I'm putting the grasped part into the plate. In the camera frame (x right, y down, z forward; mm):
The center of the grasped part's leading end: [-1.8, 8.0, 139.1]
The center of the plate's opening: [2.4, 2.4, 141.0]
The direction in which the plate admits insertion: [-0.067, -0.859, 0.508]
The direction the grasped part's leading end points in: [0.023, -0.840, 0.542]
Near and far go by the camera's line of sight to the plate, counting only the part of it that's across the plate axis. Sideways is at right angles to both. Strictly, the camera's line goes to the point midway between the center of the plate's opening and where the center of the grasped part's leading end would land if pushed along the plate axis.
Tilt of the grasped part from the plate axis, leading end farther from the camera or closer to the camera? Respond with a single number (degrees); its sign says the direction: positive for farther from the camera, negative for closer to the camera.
2

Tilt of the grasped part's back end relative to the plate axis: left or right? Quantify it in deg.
Left, 5°

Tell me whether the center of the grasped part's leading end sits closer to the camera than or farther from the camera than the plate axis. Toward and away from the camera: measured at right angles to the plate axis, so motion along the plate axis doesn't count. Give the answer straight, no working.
Farther

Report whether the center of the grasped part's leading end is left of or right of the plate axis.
Left
